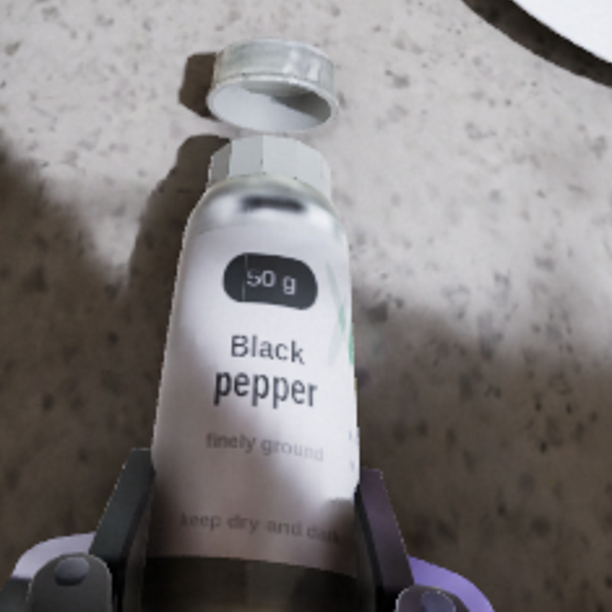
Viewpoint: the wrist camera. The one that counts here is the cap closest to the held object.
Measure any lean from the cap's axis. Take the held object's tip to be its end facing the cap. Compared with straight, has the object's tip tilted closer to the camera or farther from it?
Farther from the camera.
